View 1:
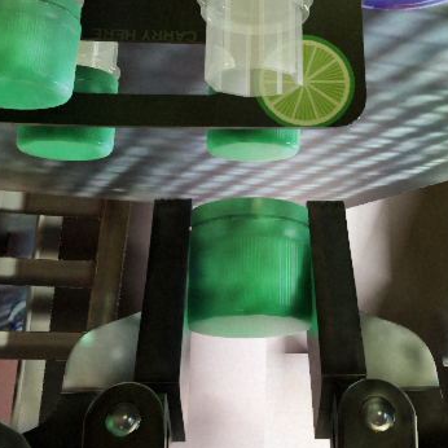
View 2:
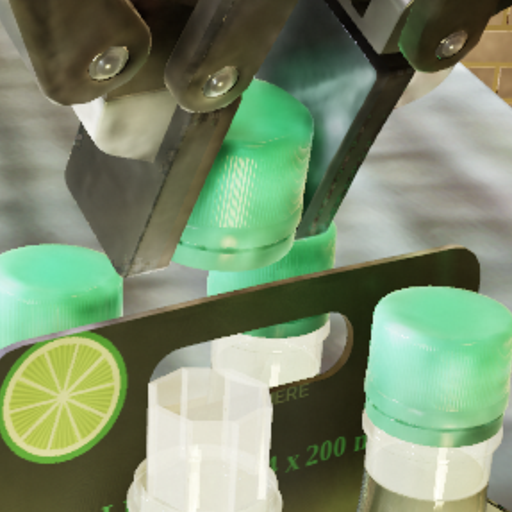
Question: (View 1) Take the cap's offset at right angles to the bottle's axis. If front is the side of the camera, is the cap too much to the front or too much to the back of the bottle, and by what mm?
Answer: Too much to the back, 2 mm.
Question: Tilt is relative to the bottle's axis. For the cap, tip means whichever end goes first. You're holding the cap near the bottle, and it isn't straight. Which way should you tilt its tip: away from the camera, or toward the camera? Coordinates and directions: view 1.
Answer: toward
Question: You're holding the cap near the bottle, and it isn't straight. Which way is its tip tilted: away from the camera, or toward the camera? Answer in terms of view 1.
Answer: away
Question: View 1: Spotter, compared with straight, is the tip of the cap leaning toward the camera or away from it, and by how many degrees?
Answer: Away from the camera, 9°
